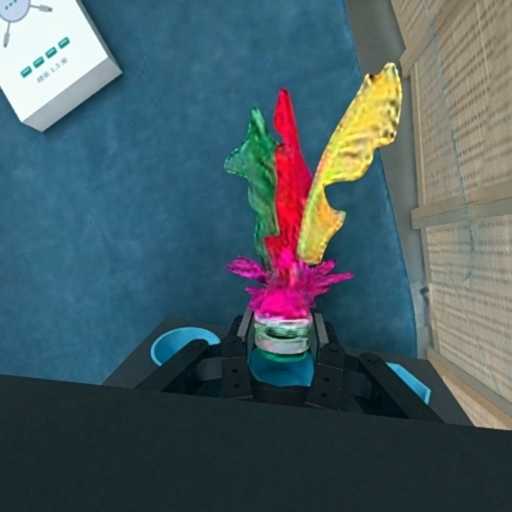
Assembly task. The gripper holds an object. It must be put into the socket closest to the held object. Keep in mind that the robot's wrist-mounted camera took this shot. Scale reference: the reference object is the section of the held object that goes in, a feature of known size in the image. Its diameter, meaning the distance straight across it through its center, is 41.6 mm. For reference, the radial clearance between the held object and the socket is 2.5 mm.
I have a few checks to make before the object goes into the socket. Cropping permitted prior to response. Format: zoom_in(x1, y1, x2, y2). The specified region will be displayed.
zoom_in(100, 190, 390, 480)
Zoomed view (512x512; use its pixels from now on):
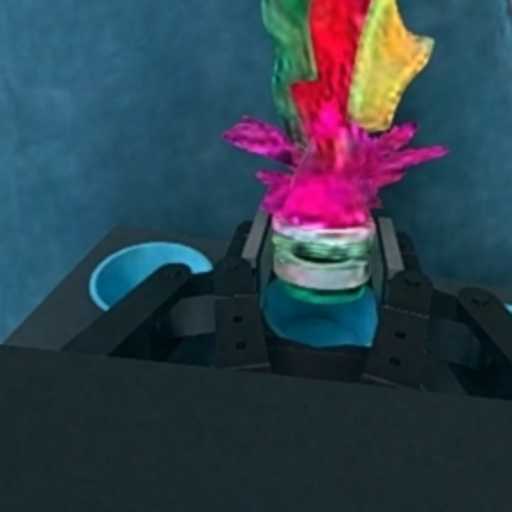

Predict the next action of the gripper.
Tilt the object's rear end 5° right and 15° towards the camera, pivoting on its leading end. Shift the object 2.8 mm right. Then push it straight in.

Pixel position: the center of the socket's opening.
x=324, y=307

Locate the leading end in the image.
x=320, y=285

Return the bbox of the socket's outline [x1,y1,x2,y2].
[267, 271, 382, 352]

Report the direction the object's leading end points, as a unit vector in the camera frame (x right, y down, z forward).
[-0.04, 1.00, 0.03]

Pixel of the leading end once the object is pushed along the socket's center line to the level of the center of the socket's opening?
x=317, y=306

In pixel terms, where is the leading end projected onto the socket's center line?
x=327, y=286
